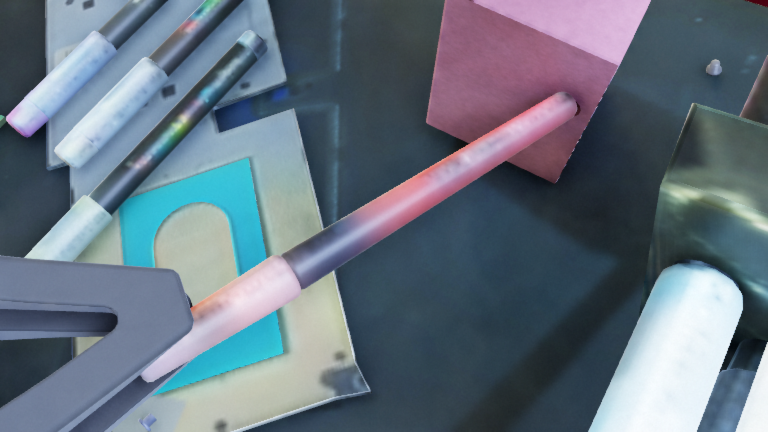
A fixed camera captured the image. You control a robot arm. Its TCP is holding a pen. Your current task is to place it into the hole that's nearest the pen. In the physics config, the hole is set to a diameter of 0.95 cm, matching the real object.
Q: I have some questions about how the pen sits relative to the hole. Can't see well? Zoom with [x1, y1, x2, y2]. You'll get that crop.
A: [470, 70, 610, 210]
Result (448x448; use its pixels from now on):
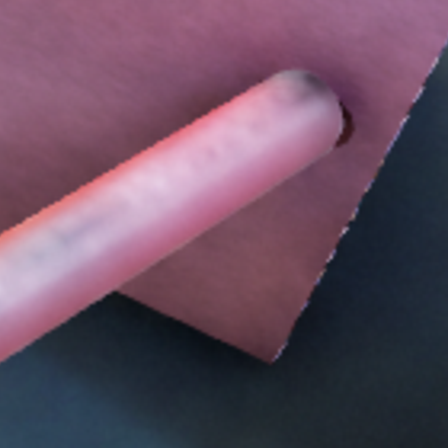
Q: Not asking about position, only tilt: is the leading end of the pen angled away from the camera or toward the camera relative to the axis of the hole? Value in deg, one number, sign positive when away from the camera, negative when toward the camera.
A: 3
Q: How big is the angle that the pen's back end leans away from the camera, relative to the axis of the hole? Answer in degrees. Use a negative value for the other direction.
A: -3
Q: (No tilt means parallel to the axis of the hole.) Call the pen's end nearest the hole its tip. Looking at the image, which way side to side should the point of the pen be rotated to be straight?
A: Left
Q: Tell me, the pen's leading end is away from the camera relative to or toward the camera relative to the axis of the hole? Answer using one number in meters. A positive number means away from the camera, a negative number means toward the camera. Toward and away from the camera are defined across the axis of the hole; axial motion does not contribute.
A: -0.0048
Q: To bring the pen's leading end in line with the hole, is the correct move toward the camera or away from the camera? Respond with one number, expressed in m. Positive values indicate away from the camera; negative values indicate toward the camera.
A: 0.0048
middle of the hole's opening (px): (302, 113)
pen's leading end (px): (319, 102)
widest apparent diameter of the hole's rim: 108 px
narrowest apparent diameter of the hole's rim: 63 px
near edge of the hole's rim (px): (316, 84)
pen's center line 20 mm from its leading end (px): (139, 212)
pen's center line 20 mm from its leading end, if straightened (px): (226, 287)
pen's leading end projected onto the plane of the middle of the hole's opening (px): (326, 88)
